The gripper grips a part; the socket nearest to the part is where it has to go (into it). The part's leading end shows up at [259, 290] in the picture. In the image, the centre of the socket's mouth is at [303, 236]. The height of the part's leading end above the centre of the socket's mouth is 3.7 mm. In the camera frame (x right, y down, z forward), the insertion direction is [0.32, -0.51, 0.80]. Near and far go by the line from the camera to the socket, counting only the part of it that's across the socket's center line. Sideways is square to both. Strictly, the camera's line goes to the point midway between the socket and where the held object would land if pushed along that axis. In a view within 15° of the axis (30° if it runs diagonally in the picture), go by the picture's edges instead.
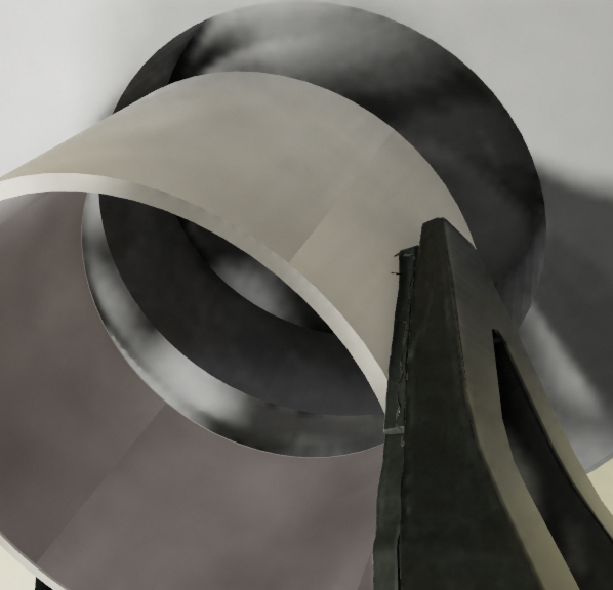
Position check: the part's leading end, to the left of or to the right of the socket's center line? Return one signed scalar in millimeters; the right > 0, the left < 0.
-2.0

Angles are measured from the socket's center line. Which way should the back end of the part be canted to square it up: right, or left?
It should be canted right.

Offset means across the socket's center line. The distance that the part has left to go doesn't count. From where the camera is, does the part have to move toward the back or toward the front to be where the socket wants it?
front

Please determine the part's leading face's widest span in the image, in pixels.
441

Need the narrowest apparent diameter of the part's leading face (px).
359

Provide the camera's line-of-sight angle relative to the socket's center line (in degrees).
31

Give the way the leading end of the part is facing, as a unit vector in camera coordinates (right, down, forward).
[0.39, -0.46, 0.80]

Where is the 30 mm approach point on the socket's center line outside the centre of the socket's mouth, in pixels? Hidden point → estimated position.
[252, 327]

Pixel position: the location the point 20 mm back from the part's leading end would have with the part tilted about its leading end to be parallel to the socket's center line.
[223, 352]
